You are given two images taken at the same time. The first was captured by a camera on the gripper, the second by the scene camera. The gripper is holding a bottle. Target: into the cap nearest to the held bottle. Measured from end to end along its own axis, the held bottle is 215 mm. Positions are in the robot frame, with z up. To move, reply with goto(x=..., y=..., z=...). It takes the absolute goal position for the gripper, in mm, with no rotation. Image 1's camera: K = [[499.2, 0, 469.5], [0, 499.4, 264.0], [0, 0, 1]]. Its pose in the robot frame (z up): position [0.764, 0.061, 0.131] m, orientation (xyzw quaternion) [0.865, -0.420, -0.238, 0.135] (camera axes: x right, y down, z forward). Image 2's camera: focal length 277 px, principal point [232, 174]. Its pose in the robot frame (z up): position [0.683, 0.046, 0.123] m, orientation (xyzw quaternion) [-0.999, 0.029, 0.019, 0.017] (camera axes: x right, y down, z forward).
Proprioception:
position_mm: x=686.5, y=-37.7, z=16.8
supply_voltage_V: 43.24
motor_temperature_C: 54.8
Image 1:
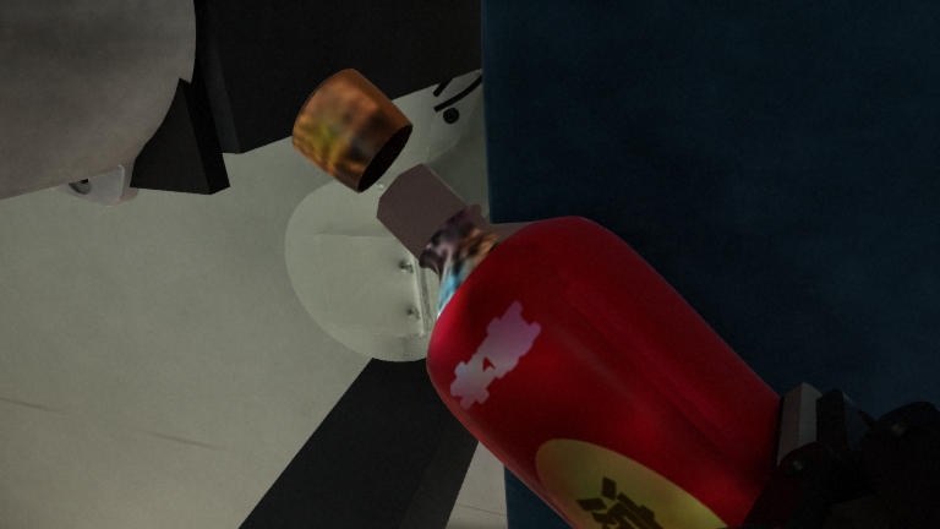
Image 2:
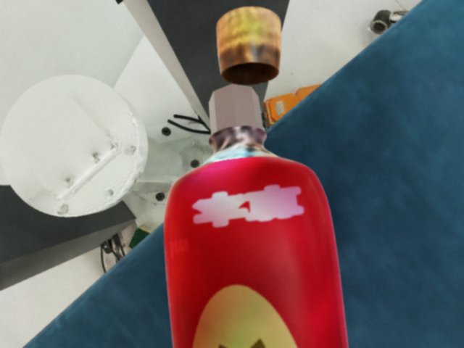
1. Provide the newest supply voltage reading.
43.24 V
